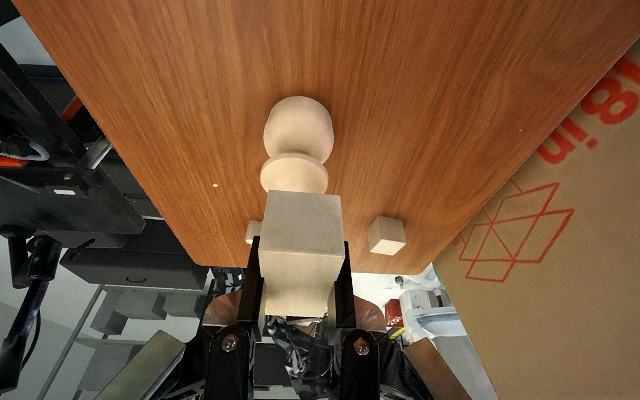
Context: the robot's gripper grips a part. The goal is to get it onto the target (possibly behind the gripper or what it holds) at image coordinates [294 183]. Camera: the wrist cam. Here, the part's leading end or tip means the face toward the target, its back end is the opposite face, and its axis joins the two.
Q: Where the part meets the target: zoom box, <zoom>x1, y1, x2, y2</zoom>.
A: <zoom>190, 70, 430, 310</zoom>
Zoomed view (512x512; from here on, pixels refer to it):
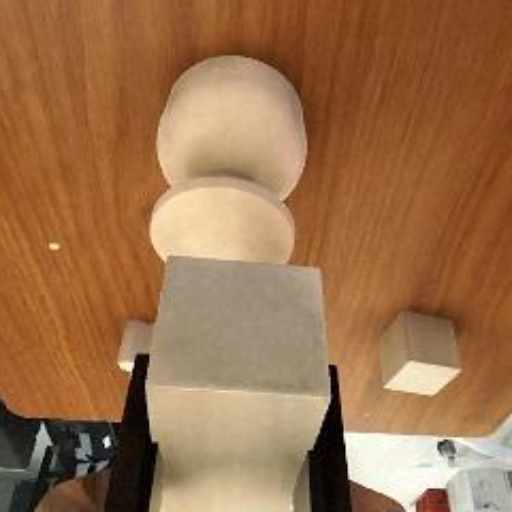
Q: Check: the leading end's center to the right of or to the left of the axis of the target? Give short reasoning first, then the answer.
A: Leading end at x=235, y=351, target at x=222, y=241
Gap along the axis ≈ 38.7 mm
Pushed straight on, it lands at x=244, y=228
Its miss has a component of 21.2 px to the right
Scale that way ≈ 3.63 px/mm
Offset = 21.2 / 3.63 = 5.8 mm
Final answer: right
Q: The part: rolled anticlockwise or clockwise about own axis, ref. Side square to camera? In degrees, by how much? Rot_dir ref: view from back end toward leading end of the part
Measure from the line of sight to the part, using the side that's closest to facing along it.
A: 1° clockwise
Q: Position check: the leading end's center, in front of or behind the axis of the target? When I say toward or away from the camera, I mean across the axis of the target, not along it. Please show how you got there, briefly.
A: Leading end at x=235, y=351, target at x=222, y=241
Gap along the axis ≈ 38.7 mm
Pushed straight on, it lands at x=244, y=228
Its miss has a component of 15.3 px toward the viewer
Scale that way ≈ 2.45 px/mm
Offset = 15.3 / 2.45 = 6.2 mm
Final answer: in front
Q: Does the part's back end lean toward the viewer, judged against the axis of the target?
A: yes
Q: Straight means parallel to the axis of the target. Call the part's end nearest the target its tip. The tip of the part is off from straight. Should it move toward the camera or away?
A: toward
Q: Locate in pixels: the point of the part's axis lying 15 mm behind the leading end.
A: x=231, y=409
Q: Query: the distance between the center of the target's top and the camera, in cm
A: 15.8 cm
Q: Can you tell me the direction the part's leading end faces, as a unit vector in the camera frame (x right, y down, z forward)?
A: [0.00, -0.74, 0.67]
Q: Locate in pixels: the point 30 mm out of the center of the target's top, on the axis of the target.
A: x=212, y=331
